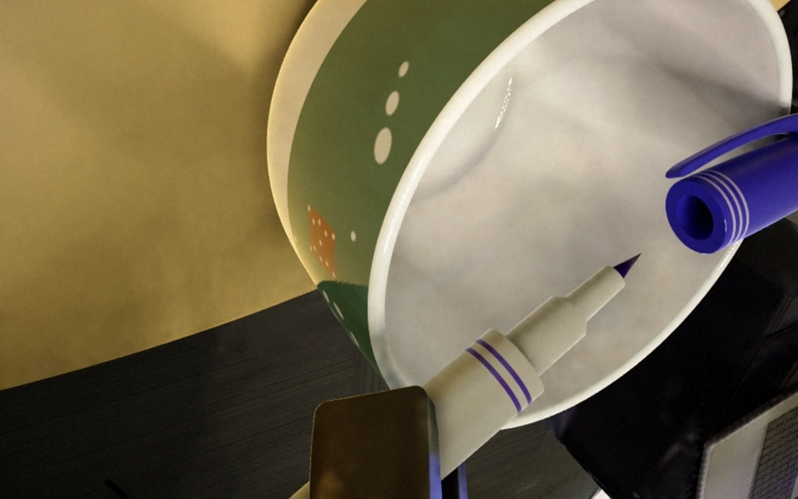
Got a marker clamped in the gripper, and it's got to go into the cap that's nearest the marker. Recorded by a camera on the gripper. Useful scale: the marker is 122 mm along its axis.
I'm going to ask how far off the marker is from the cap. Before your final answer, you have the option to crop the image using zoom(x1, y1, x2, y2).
zoom(408, 30, 798, 420)
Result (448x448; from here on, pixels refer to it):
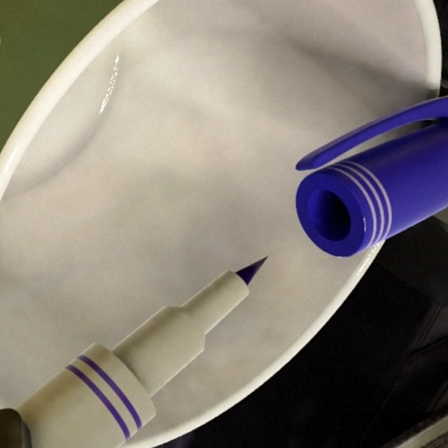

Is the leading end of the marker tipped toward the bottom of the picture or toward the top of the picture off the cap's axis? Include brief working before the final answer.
Leading end at [269, 255]
50 mm back along its center line: [56, 436]
If it were straight, that would be at [27, 368]
The difference has a component of 76.4 px toward the bottom of the picture
At about 6.21 px/mm, that's 76.4 / 6.21 = 12.3 mm
Its back end leans asin(12.3 / 50) = 14° that way, so its leading end points toward the top of the picture
Answer: up

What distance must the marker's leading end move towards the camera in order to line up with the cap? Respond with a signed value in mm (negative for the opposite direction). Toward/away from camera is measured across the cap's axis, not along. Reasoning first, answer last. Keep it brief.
Leading end at [269, 255], cap at [328, 215]
Gap along the axis ≈ 22.7 mm
Pushed straight in, it lands at [362, 211]
Its miss has a component of 32.0 px nearer to the camera
Scale that way ≈ 3.63 px/mm
Offset = 32.0 / 3.63 = 8.8 mm
Answer: -8.8

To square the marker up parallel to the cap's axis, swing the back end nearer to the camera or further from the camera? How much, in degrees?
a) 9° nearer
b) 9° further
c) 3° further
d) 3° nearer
a

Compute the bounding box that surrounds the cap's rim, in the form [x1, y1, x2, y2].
[307, 189, 350, 241]

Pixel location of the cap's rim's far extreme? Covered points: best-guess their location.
[312, 223]

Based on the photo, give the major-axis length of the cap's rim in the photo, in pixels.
56 px

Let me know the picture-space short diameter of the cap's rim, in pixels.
38 px

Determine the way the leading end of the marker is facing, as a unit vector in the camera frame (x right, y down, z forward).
[0.77, -0.60, 0.19]

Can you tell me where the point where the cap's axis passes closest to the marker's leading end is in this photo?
[238, 257]
